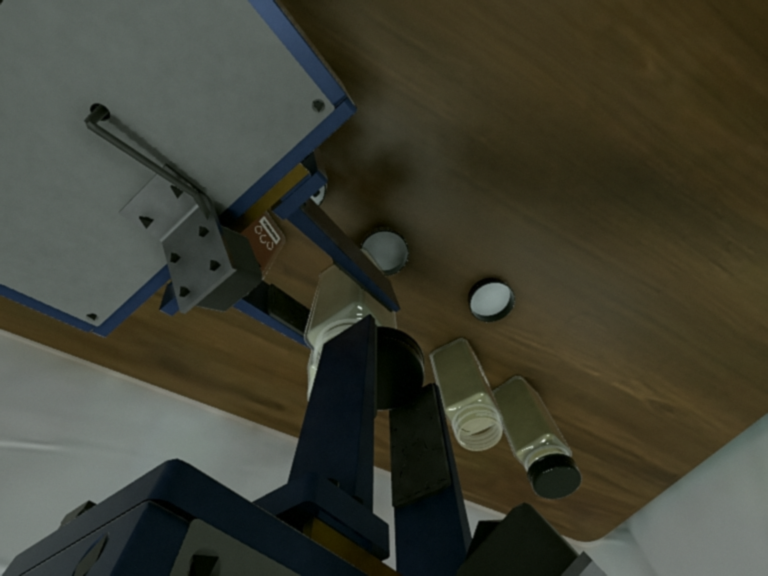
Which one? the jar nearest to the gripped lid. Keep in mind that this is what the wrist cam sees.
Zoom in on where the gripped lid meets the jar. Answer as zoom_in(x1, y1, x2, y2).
zoom_in(270, 250, 490, 470)
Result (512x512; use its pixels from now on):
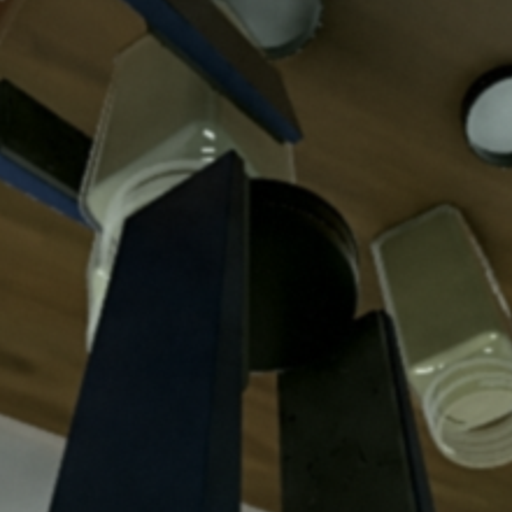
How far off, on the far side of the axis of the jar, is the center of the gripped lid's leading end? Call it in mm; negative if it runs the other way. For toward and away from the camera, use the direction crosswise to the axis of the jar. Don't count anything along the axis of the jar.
-6.7
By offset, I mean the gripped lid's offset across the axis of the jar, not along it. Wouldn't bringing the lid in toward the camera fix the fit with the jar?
No
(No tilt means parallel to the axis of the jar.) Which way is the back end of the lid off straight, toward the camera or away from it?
Away from the camera, by 5°.
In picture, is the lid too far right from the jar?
Yes
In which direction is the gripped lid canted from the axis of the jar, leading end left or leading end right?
right
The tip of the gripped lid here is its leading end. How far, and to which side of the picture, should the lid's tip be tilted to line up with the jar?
3° to the left
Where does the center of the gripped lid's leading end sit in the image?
x=256, y=258
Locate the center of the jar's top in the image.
x=187, y=269
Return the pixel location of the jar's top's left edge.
x=101, y=269
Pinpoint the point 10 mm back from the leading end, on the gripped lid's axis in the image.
x=255, y=293
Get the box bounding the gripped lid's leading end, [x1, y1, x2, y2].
[154, 176, 358, 332]
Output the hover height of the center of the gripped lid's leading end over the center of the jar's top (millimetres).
5.0
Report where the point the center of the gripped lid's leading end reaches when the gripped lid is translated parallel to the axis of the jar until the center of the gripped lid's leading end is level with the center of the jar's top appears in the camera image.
x=255, y=244
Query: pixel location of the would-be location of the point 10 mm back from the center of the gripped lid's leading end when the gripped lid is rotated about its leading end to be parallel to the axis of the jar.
x=257, y=290
